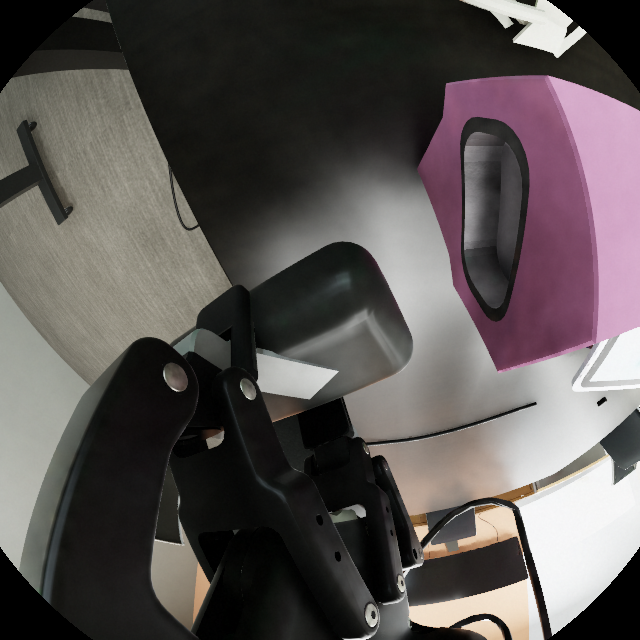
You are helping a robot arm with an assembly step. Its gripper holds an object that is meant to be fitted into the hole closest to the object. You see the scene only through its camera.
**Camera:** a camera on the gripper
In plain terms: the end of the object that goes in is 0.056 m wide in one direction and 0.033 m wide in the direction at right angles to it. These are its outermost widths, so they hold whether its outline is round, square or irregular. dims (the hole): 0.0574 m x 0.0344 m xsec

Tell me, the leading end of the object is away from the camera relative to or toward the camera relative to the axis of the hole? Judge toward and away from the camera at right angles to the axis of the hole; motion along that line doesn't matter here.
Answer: Away
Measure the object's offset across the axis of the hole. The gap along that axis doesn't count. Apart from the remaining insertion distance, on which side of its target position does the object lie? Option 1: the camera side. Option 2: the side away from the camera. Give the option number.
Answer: 2
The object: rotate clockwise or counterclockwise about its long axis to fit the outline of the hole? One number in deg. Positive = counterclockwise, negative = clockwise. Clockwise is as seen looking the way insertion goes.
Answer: 6
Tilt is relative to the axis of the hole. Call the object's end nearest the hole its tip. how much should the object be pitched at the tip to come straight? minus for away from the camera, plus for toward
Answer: -4°
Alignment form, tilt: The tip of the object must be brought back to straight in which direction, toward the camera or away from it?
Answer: The tip must be brought back 4° away from the camera.
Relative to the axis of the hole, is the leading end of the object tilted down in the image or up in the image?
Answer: Up
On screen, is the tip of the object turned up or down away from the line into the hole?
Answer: up
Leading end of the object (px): x=395, y=299
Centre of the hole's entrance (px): x=487, y=222
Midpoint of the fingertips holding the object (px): x=272, y=337
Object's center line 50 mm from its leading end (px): x=278, y=357
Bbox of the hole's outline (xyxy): [464, 132, 522, 308]
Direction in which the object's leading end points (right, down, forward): [0.86, -0.44, -0.26]
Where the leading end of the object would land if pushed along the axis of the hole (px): x=481, y=285
